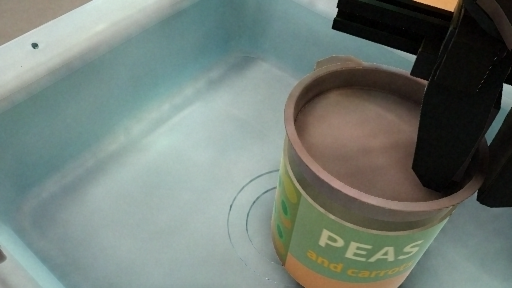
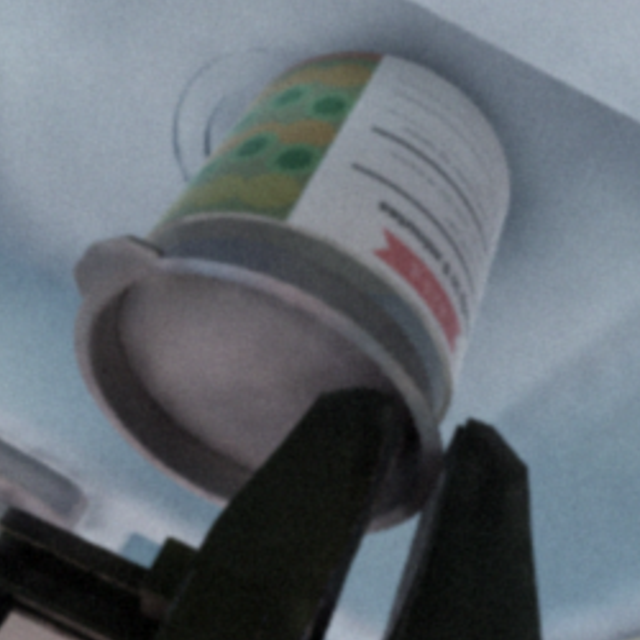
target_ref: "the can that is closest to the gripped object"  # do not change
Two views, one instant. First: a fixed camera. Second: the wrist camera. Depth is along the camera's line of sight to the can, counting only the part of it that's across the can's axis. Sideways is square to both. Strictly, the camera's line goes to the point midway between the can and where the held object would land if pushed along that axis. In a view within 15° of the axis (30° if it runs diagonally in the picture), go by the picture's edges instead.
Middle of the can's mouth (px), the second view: (277, 351)
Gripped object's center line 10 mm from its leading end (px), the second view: (245, 414)
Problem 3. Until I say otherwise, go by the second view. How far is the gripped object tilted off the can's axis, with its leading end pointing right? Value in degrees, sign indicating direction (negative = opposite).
0
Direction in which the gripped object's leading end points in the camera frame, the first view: [-0.10, 0.68, 0.73]
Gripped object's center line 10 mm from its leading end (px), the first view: (385, 126)
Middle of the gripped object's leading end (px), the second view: (266, 373)
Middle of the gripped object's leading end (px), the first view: (376, 147)
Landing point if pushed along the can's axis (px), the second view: (276, 354)
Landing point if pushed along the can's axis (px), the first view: (373, 156)
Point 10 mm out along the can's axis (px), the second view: (255, 392)
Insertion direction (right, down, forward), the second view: [0.41, -0.67, 0.62]
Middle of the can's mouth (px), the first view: (373, 154)
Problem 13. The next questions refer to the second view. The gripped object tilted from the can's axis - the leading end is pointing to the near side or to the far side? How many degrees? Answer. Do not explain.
Far side, 4 degrees
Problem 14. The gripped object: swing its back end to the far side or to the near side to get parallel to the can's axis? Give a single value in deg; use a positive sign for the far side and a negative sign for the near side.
4
